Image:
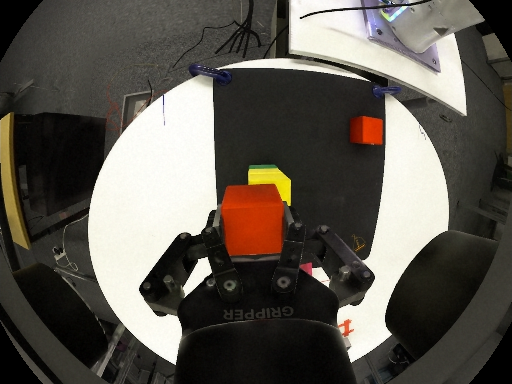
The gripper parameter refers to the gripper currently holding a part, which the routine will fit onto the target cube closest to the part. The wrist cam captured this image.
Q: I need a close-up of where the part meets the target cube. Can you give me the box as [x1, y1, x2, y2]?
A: [190, 120, 340, 270]
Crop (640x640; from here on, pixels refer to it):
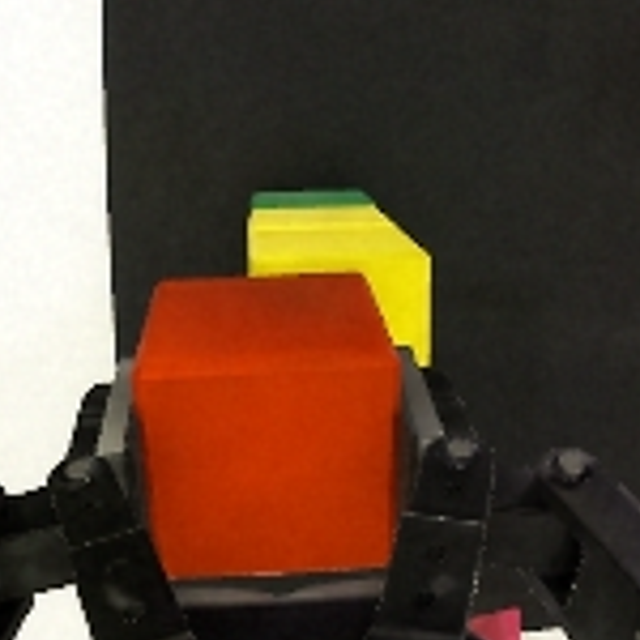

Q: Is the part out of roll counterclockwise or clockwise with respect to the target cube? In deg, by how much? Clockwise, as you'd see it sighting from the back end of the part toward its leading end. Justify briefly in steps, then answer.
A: Across its leading end, its midline runs from x=165, y=373 to x=364, y=363
Matched to the target cube, that would run from x=165, y=372 to x=364, y=364
So it's rolled about 1° counterclockwise
Answer: Counterclockwise, 1°

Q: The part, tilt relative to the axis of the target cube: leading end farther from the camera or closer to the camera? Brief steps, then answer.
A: Leading end at x=265, y=368
30 mm back along its center line: x=268, y=429
If it were straight, that would be at x=267, y=412
The difference has a component of 17.7 px farther from the camera
At about 4.39 px/mm, that's 17.7 / 4.39 = 4.0 mm
Its back end leans asin(4.0 / 30) = 8° that way, so its leading end points closer to the camera
Answer: Closer

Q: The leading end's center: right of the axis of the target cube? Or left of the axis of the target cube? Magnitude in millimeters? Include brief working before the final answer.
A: Leading end at x=265, y=368, target cube at x=343, y=342
Gap along the axis ≈ 26.5 mm
Pushed straight on, it lands at x=263, y=339
Its miss has a component of 77.5 px left
Scale that way ≈ 3.63 px/mm
Offset = 77.5 / 3.63 = 21.3 mm
Answer: Left, 21.3 mm

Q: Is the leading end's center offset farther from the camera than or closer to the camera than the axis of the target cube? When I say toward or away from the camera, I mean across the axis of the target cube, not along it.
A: Closer

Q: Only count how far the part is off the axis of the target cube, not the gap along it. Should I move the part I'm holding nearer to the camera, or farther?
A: I should move it farther.
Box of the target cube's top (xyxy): [253, 254, 430, 426]
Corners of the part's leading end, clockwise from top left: x=156, y=279, x=364, y=269, x=363, y=448, x=174, y=458
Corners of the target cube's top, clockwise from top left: x=253, y=259, x=430, y=254, x=426, y=419, x=259, y=426
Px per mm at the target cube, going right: 3.6
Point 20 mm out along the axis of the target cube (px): x=351, y=364
